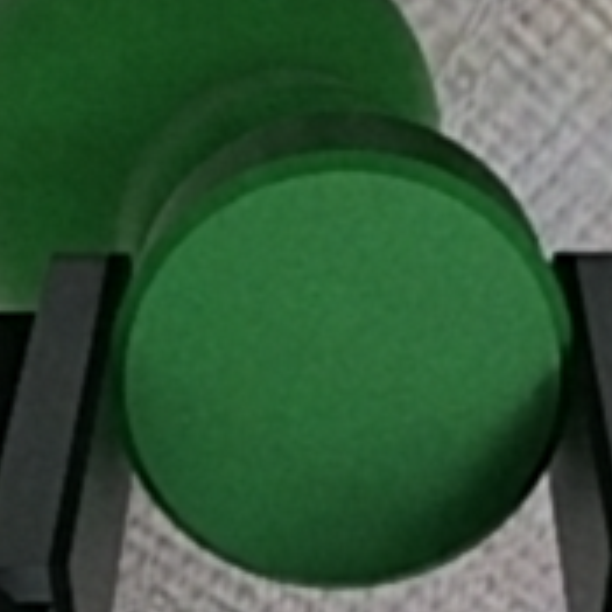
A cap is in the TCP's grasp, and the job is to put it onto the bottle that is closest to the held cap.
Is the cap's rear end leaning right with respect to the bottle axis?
No

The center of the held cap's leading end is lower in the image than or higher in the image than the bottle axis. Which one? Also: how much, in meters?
Lower, 0.0030 m

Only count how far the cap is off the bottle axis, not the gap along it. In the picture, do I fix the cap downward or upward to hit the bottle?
Fix it upward in the picture.
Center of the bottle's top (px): [312, 255]
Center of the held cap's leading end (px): [343, 314]
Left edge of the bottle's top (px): [147, 276]
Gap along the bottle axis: 0.0101 m
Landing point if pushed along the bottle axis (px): [312, 283]
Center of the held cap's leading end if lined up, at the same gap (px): [344, 284]
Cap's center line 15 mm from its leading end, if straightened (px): [398, 367]
